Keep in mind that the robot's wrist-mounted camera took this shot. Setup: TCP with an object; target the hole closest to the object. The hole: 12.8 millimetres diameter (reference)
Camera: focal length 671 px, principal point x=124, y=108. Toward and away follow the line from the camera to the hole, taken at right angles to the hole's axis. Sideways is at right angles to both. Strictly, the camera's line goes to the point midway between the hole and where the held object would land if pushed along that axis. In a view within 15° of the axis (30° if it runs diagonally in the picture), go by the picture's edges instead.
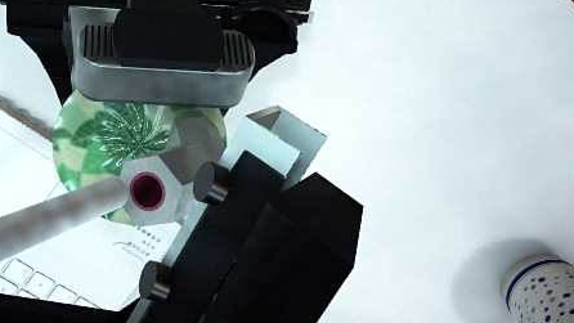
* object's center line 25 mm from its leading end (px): x=75, y=208

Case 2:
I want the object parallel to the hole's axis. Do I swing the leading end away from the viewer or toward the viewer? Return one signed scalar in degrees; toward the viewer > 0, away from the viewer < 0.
-1

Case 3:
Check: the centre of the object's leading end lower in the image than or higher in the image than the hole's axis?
higher

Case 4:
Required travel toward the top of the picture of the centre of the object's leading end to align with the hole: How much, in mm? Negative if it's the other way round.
-4.0
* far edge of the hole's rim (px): x=134, y=196
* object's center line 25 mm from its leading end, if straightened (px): x=75, y=206
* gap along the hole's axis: 28.2 mm

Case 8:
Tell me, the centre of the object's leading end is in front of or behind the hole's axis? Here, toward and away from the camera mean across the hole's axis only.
in front

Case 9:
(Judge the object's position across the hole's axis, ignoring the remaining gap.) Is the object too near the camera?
Yes
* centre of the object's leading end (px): x=113, y=192

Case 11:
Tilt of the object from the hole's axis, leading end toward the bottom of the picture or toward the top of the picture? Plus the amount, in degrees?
1° up
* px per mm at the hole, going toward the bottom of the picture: 2.6
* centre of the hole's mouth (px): x=147, y=191
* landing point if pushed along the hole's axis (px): x=149, y=179
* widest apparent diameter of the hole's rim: 33 px
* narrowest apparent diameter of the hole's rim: 29 px
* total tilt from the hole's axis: 1°
